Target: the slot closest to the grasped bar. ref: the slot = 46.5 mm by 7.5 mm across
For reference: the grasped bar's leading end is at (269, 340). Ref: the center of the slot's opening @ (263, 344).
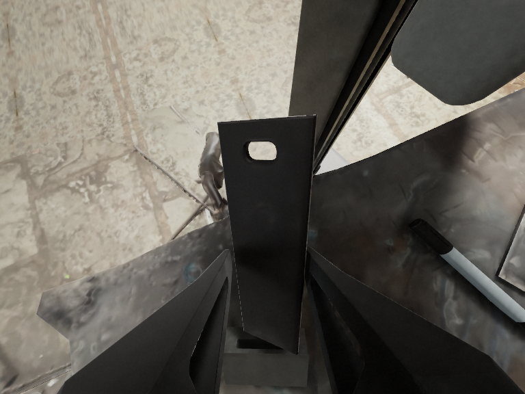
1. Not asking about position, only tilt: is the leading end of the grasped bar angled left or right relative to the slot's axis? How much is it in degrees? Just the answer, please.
left, 0.2°

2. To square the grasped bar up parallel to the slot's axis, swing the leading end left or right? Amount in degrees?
right, 0.2°

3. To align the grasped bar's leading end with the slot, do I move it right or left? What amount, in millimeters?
left, 5.0 mm

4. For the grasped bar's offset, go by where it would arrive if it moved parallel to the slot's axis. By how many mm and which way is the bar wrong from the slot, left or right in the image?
5.0 mm right

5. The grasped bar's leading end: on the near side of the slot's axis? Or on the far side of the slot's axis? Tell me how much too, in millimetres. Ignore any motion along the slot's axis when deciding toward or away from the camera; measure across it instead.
near side, 11.7 mm

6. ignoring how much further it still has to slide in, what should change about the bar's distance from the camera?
make it farther

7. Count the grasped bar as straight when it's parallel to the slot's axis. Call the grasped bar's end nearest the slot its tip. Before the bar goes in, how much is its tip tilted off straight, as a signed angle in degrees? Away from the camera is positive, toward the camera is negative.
+5.7°

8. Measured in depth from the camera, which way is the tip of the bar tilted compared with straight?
Away from the camera

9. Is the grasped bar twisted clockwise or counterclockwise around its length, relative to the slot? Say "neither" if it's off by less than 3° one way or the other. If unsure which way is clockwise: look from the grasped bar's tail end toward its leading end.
clockwise

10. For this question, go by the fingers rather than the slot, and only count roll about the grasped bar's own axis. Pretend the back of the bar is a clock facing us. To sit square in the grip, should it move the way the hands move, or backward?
It should move backward, 25.1°.

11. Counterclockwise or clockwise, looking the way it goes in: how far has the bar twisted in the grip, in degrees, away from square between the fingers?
clockwise, 25.1 degrees
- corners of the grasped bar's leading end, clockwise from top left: (245, 325), (298, 349), (297, 356), (243, 331)
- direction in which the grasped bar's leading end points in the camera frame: [0.03, 0.90, 0.44]
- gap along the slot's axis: 23.4 mm
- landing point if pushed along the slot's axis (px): (270, 359)
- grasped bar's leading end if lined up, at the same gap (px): (262, 325)
